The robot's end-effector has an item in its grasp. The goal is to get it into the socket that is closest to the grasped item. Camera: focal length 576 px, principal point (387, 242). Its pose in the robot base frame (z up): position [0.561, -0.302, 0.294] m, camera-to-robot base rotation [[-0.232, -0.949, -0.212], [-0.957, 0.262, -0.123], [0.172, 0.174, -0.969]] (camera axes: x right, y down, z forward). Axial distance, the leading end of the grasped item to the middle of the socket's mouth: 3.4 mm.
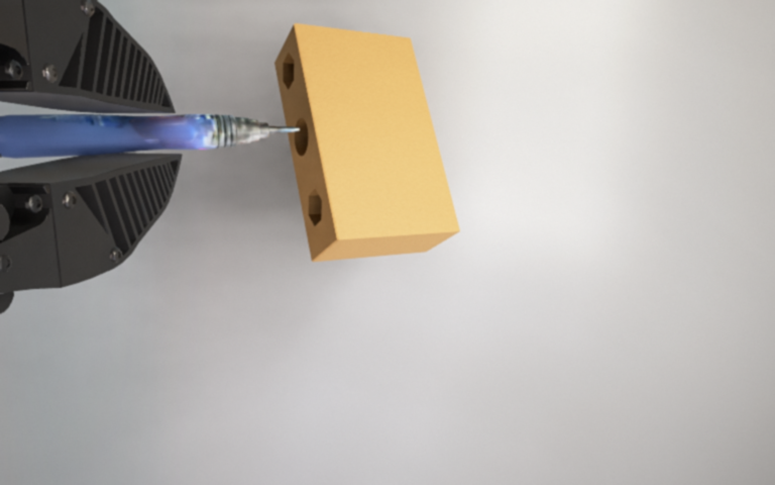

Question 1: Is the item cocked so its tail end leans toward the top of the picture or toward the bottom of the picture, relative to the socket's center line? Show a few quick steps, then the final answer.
Leading end at (299, 129)
50 mm back along its center line: (142, 133)
If it were straight, that would be at (142, 124)
The difference has a component of 9.2 px toward the bottom of the picture
At about 3.36 px/mm, that's 9.2 / 3.36 = 2.7 mm
Its tail end leans asin(2.7 / 50) = 3° that way, so its leading end points toward the top of the picture
Answer: down
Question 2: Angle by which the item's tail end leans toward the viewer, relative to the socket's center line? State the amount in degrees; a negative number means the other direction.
-5
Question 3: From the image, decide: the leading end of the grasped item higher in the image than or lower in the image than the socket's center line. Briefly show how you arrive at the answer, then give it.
Leading end at (299, 129), socket at (301, 137)
Gap along the axis ≈ 3.4 mm
Pushed straight in, it lands at (308, 129)
Its miss has a component of 7.8 px toward the top of the picture
Scale that way ≈ 2.9 px/mm
Offset = 7.8 / 2.9 = 2.7 mm
Answer: higher
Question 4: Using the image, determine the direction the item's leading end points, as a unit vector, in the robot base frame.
[-0.20, -0.95, -0.26]
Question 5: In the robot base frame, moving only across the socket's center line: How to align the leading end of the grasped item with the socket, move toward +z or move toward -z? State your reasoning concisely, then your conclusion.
Move toward the bottom of the picture ≈ 2.7 mm, along [-0.96, 0.26, -0.01]
Move away from the viewer ≈ 7.2 mm, along [0.10, 0.32, -0.94]
z: 2.7 × -0.01 + 7.2 × -0.94 = -6.8 mm
Answer: -z
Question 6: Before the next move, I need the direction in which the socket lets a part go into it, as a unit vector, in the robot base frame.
[-0.24, -0.91, -0.34]
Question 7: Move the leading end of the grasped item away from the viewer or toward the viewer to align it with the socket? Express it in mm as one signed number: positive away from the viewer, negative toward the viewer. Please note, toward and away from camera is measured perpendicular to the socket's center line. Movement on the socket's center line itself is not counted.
7.2
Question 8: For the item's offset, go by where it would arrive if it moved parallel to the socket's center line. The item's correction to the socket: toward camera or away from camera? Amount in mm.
Away from camera, 7.2 mm.
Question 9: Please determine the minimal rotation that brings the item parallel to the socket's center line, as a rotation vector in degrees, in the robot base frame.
[5, 0, -3]
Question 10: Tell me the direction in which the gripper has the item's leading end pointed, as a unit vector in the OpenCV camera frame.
[0.91, -0.11, 0.41]
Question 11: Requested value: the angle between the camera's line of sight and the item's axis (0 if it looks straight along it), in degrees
74 degrees
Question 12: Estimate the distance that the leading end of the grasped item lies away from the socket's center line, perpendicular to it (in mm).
7.7 mm
